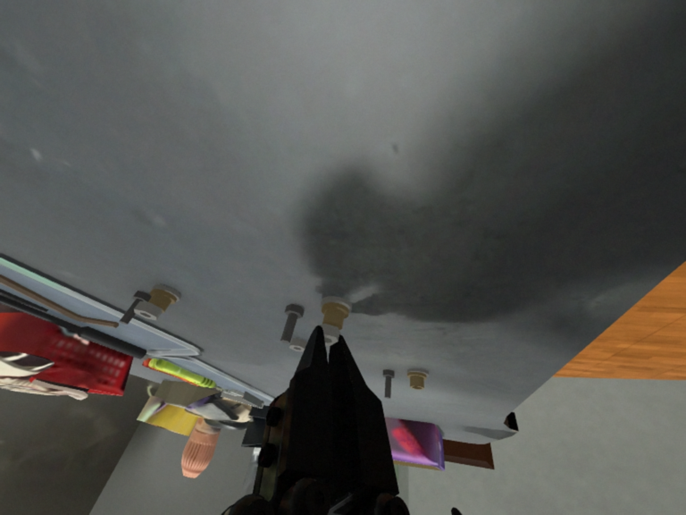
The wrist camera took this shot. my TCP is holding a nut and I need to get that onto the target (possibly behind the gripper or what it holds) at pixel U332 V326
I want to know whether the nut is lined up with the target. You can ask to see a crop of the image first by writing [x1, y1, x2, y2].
[290, 290, 390, 390]
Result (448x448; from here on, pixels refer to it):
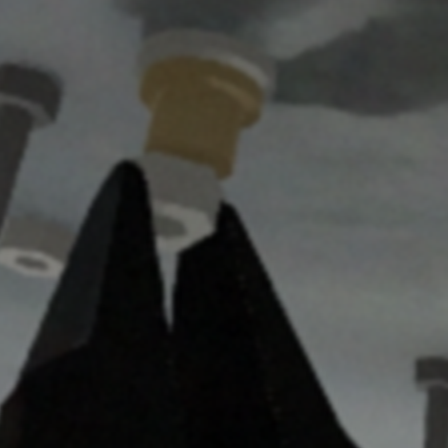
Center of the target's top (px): (187,162)
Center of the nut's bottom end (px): (169,181)
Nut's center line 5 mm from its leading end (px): (160,226)
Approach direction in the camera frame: [0.16, -0.77, 0.62]
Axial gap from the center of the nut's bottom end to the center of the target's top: 2.5 mm
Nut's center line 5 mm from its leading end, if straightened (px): (159,227)
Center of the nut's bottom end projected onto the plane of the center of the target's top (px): (173,159)

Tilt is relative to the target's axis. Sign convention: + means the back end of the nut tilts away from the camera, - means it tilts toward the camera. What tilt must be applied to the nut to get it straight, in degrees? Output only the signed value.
+5

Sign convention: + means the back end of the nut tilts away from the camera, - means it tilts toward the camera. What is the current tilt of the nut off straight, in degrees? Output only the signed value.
-5
